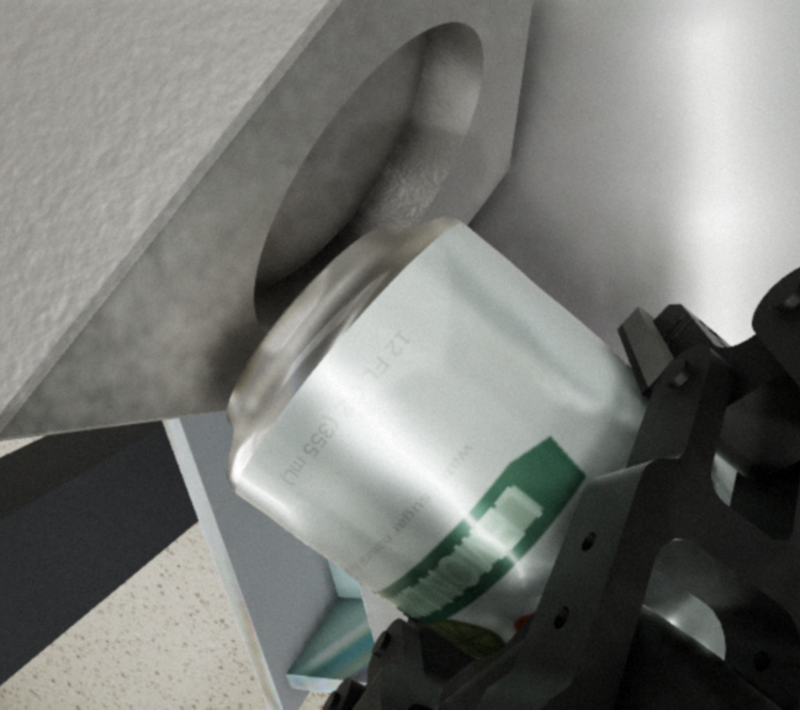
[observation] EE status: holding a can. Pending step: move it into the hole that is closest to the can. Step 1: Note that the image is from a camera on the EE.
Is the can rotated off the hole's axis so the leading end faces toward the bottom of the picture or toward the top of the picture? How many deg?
Up, 3°
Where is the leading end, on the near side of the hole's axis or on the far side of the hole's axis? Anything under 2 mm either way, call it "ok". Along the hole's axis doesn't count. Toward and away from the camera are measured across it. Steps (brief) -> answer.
Leading end at (317, 320), hole at (382, 196)
Gap along the axis ≈ 3.3 mm
Pushed straight in, it lands at (303, 310)
Its miss has a component of 4.7 px to the far side
Scale that way ≈ 1.71 px/mm
Offset = 4.7 / 1.71 = 2.7 mm
=> Far side
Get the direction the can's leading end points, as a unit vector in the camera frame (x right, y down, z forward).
[-0.77, -0.63, -0.09]
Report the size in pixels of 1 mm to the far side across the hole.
1.9
